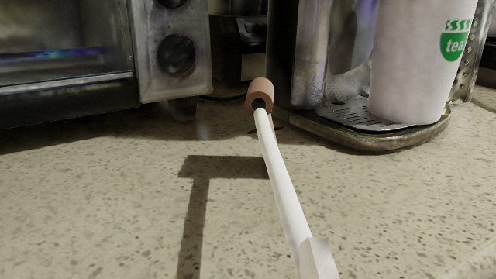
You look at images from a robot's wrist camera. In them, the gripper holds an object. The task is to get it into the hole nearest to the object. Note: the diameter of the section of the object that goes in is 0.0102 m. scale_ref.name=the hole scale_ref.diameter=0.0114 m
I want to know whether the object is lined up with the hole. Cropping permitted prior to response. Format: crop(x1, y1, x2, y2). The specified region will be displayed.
crop(200, 70, 300, 170)
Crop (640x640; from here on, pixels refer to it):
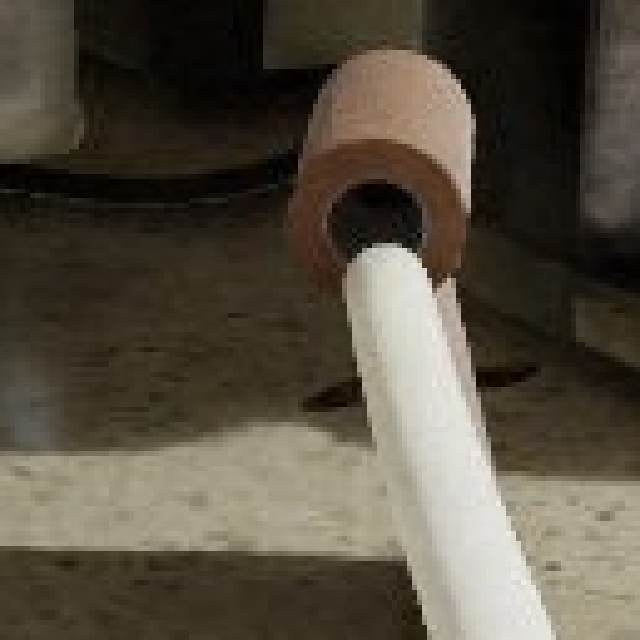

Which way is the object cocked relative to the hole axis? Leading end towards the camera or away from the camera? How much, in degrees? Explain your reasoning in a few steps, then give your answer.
Leading end at [385, 280]
50 mm back along its center line: [412, 437]
If it were straight, that would be at [360, 449]
The difference has a component of 18.3 px towards the camera
At about 9.06 px/mm, that's 18.3 / 9.06 = 2.0 mm
Its rear end leans asin(2.0 / 50) = 2° that way, so its leading end points away from the camera
=> 2 degrees away

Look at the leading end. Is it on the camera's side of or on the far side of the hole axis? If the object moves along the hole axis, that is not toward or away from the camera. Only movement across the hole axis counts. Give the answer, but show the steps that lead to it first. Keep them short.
Leading end at [385, 280], hole at [376, 225]
Gap along the axis ≈ 0.3 mm
Pushed straight in, it lands at [385, 279]
Its miss has a component of 51.4 px away from the camera
Scale that way ≈ 7.93 px/mm
Offset = 51.4 / 7.93 = 6.5 mm
=> Far side

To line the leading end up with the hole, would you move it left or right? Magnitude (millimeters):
2.1 mm left

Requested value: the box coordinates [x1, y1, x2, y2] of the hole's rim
[328, 180, 424, 270]

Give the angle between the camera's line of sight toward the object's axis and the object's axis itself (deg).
19

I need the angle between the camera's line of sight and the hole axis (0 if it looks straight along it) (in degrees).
19

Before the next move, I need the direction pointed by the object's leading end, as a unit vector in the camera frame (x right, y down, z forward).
[-0.03, -0.38, 0.92]
